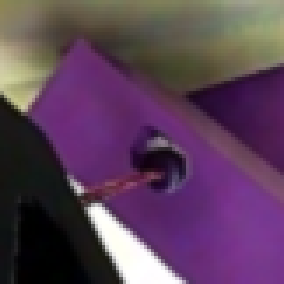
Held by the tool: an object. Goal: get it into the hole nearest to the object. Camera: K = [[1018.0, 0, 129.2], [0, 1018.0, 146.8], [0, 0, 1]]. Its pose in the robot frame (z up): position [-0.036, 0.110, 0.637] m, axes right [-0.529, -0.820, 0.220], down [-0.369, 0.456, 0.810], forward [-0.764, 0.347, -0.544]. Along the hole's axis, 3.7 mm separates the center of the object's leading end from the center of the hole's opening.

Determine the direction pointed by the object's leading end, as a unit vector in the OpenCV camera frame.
[0.28, -0.05, 0.96]

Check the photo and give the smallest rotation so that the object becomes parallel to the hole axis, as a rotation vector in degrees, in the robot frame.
[-1, 18, 4]

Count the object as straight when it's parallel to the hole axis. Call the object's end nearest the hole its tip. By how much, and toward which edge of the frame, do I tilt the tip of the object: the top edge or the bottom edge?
9° toward the bottom edge

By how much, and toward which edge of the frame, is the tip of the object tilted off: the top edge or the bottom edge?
9° toward the top edge

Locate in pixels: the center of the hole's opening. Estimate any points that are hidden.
x=149, y=153

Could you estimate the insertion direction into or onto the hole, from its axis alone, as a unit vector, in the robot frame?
[-0.98, 0.00, -0.20]

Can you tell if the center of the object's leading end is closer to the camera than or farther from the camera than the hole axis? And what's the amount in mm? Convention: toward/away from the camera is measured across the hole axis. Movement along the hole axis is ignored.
closer, 5.6 mm

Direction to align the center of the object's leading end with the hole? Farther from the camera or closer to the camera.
farther

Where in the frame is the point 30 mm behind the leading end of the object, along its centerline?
x=100, y=184

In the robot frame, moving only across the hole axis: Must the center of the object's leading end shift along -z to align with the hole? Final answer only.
yes

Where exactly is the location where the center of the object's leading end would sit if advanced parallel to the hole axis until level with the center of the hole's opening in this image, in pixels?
x=180, y=170

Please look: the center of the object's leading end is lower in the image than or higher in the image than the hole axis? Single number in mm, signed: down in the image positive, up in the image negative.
+0.5

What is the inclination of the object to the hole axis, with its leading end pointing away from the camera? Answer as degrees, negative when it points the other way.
+17

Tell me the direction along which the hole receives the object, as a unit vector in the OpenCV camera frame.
[0.47, 0.20, 0.86]

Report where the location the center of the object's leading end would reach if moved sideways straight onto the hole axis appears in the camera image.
x=137, y=148

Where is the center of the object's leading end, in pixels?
x=168, y=165
